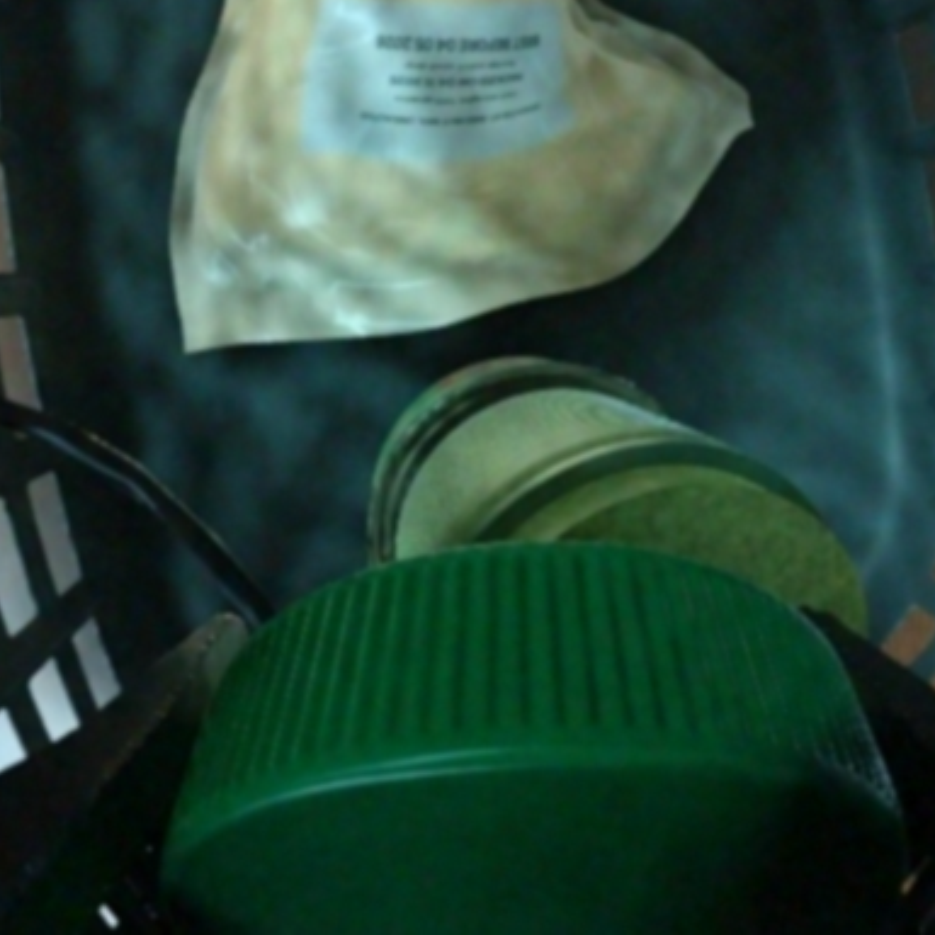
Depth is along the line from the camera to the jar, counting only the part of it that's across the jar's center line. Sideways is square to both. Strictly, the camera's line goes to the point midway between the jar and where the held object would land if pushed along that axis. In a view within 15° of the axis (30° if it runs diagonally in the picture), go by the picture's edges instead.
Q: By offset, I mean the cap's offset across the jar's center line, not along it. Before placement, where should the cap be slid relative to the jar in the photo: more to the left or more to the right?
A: It should be slid more to the right.
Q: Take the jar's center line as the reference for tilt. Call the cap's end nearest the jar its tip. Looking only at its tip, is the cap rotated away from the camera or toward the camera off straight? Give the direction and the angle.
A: Toward the camera, 13°
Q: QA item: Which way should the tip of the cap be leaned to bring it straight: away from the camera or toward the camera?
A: The tip should be leaned 13° away from the camera.
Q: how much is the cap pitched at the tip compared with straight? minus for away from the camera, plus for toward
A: +13°
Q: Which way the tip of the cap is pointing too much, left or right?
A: It points too much to the right.
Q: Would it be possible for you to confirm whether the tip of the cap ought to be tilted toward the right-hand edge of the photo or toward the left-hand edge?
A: It ought to be tilted toward the left-hand edge.
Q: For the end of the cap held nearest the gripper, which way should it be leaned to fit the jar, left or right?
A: right
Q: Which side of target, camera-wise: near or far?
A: Near.
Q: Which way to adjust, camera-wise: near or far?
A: Far.
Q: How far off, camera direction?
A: 12.1 mm too close to the camera.
